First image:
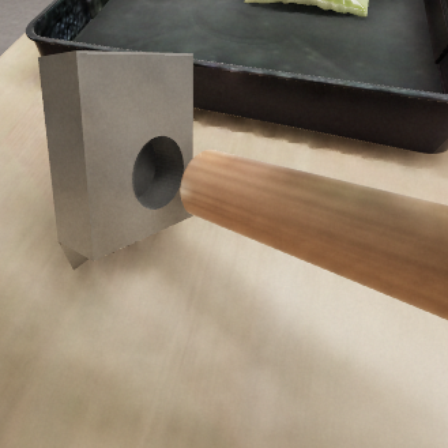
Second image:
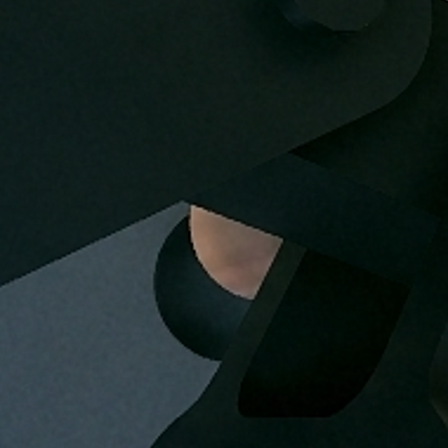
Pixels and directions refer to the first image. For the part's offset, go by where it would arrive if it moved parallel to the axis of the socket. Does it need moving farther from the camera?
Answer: No.
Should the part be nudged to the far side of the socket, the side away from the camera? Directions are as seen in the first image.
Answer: No
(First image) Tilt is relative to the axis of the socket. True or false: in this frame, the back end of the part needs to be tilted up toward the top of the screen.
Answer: True
